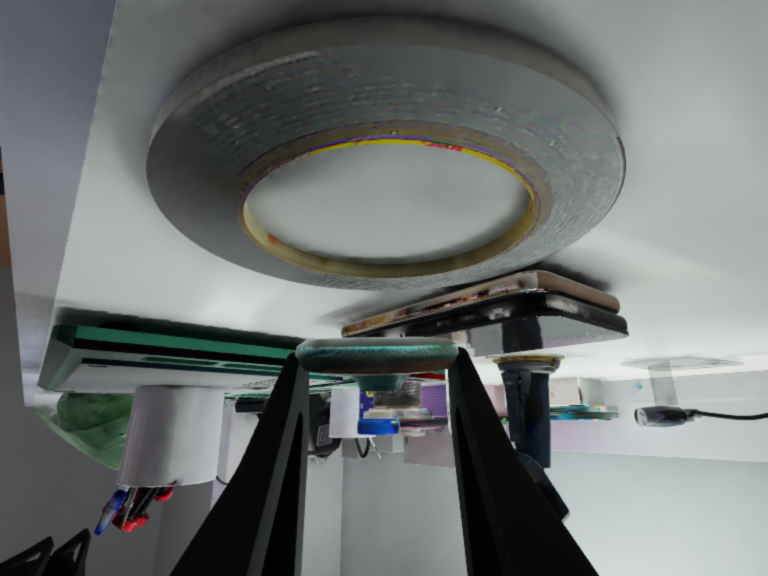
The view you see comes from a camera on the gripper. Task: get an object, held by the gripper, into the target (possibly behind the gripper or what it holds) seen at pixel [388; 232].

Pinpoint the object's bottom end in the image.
(377, 337)
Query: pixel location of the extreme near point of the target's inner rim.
(390, 142)
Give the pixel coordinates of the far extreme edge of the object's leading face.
(377, 337)
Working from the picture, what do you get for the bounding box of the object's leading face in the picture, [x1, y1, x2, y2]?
[300, 336, 452, 338]
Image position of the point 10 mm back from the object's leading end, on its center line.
(377, 374)
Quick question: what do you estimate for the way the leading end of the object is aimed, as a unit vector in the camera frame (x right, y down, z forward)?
[-0.01, -0.99, 0.12]
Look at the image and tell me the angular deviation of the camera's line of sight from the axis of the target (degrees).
64°
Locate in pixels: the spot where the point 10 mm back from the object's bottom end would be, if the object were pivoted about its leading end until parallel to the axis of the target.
(377, 374)
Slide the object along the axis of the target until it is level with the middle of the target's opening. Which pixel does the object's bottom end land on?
(377, 238)
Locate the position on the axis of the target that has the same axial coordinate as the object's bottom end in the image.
(389, 334)
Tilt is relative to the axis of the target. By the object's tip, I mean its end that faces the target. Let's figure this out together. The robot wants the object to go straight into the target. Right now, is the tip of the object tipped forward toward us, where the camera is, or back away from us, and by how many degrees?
Forward toward us, 11 degrees.
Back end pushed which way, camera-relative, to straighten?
Toward the camera.
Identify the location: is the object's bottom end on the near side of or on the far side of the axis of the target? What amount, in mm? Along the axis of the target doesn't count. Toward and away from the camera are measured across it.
far side, 4.2 mm
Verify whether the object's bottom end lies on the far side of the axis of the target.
yes
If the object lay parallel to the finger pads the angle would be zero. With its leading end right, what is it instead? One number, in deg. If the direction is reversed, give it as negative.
+1
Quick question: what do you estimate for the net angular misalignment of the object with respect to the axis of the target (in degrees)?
11°
